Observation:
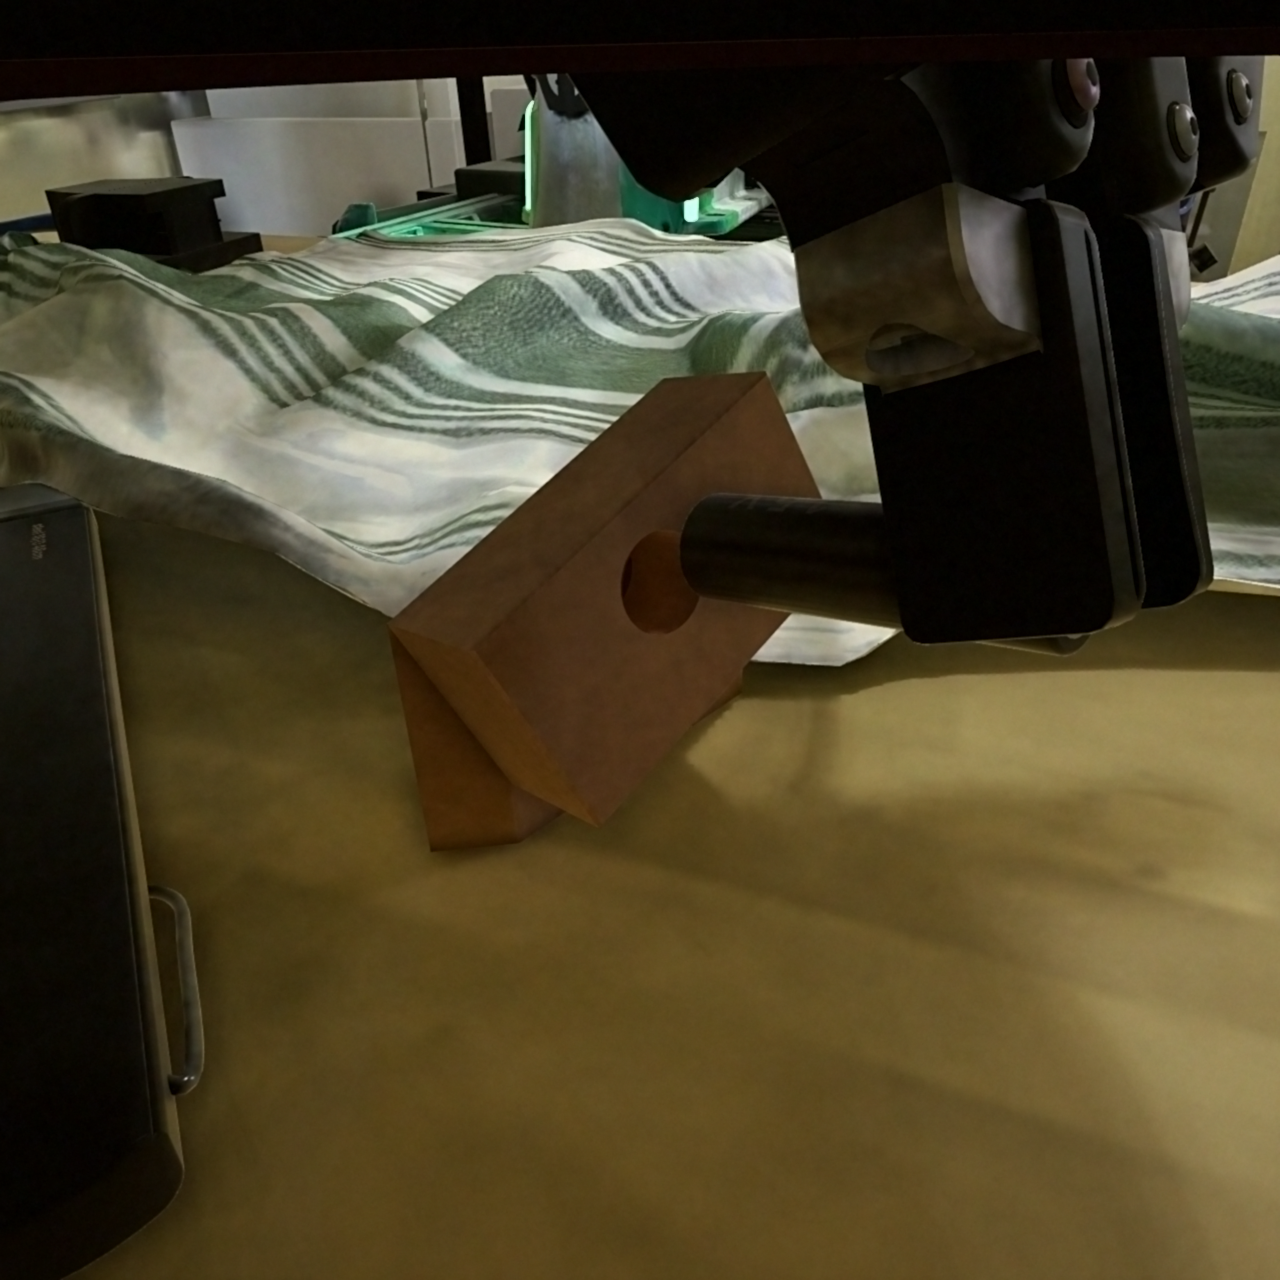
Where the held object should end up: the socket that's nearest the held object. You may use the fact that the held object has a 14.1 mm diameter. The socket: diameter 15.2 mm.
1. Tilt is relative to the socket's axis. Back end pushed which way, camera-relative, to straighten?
Toward the camera.

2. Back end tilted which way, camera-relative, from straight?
Away from the camera.

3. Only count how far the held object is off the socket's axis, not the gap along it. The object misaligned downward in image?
No

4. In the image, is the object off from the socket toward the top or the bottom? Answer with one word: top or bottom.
top

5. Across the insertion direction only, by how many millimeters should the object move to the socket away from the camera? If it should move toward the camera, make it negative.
+1.9 mm

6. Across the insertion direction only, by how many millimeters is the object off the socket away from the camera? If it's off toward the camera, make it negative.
-1.9 mm

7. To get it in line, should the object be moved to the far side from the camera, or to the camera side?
To the far side from the camera, 1.9 mm.
